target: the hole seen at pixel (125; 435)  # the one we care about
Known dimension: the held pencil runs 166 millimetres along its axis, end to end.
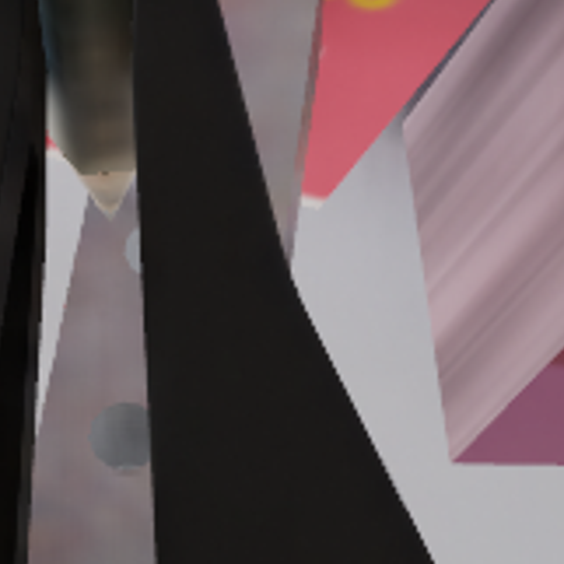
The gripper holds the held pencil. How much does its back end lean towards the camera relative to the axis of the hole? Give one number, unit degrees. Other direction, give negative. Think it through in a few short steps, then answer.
Leading end at [111, 222]
30 mm back along its center line: [94, 37]
If it were straight, that would be at [95, 0]
The difference has a component of 35.4 px nearer to the camera
At about 10.98 px/mm, that's 35.4 / 10.98 = 3.2 mm
Its back end leans asin(3.2 / 30) = 6° that way, so its leading end points further from the camera
Answer: +6

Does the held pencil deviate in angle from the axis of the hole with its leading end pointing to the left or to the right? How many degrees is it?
0°

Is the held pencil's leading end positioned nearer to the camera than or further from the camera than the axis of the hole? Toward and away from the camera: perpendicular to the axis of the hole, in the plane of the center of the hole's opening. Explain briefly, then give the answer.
Leading end at [111, 222], hole at [125, 435]
Gap along the axis ≈ 19.2 mm
Pushed straight in, it lands at [119, 335]
Its miss has a component of 99.9 px further from the camera
Scale that way ≈ 10.07 px/mm
Offset = 99.9 / 10.07 = 9.9 mm
Answer: Further
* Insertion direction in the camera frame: [0.07, 0.62, 0.78]
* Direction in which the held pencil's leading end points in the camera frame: [0.07, 0.54, 0.84]
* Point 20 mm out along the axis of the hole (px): [117, 322]
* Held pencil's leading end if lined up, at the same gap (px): [117, 327]
